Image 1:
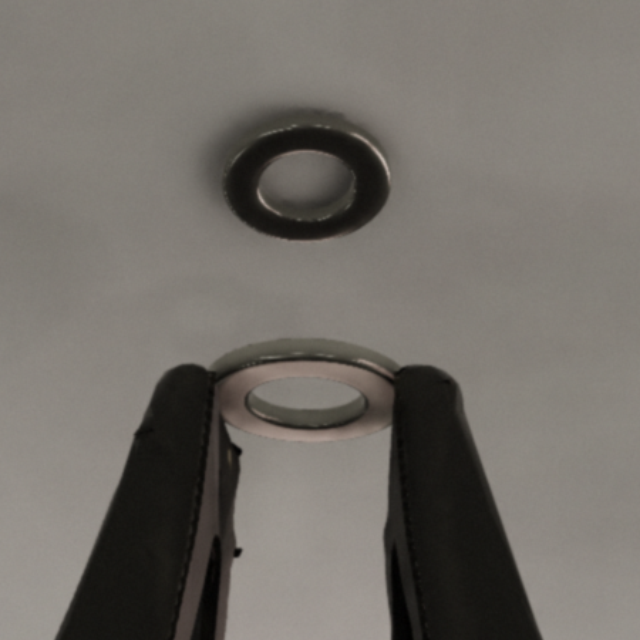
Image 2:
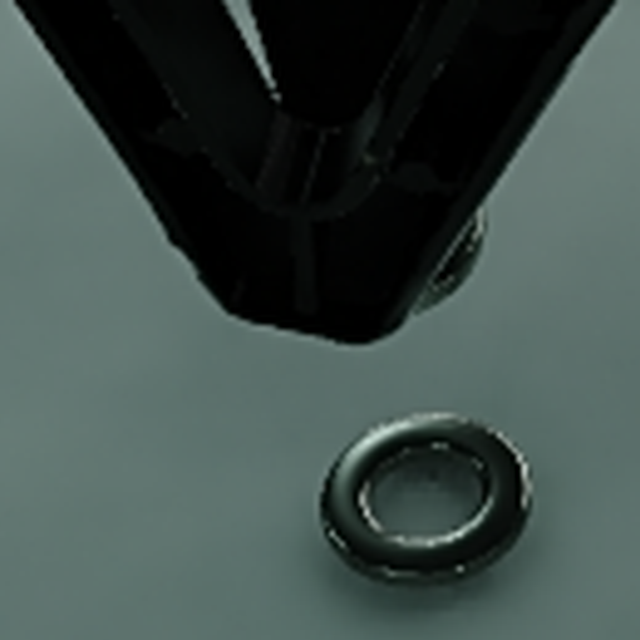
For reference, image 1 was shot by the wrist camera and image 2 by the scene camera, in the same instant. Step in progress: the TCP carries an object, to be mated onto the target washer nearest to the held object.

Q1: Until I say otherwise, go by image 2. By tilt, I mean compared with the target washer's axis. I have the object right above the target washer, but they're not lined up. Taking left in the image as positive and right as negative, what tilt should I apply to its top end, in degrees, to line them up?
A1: 7°

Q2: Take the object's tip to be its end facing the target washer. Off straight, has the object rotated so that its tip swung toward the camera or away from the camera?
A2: Away from the camera

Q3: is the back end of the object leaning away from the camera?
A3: no

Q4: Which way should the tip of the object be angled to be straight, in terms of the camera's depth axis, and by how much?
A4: Toward the camera, 4°

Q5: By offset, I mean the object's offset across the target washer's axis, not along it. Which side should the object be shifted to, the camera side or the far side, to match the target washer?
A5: The camera side, 0.7 mm.

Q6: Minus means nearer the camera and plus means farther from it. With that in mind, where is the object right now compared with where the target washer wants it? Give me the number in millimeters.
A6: +0.7 mm

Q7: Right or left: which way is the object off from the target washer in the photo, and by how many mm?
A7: Left, 2.6 mm
